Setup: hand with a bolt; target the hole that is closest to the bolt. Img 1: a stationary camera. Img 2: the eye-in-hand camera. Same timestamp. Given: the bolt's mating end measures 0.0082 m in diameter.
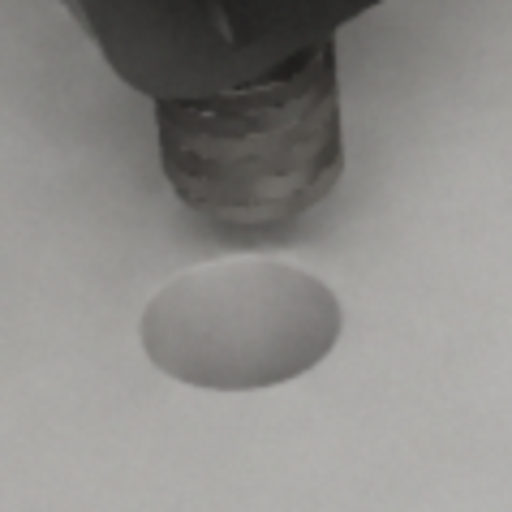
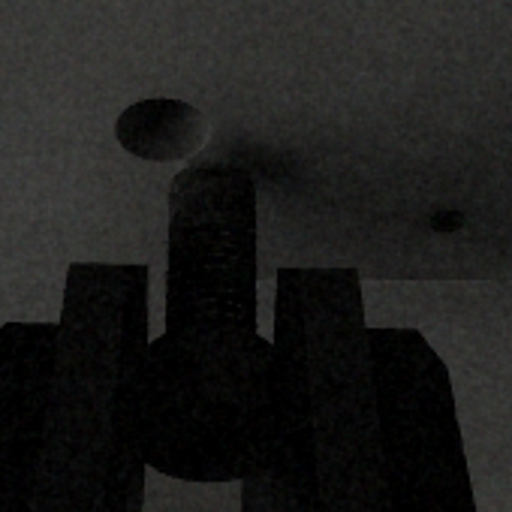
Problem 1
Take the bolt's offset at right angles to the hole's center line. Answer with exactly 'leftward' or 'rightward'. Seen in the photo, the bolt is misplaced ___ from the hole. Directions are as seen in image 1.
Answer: rightward
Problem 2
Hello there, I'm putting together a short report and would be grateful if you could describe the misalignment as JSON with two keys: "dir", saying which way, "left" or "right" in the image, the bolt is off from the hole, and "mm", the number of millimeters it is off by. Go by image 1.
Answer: {"dir": "right", "mm": 1}
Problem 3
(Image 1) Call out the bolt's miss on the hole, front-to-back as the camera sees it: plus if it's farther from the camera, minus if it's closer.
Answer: +6 mm
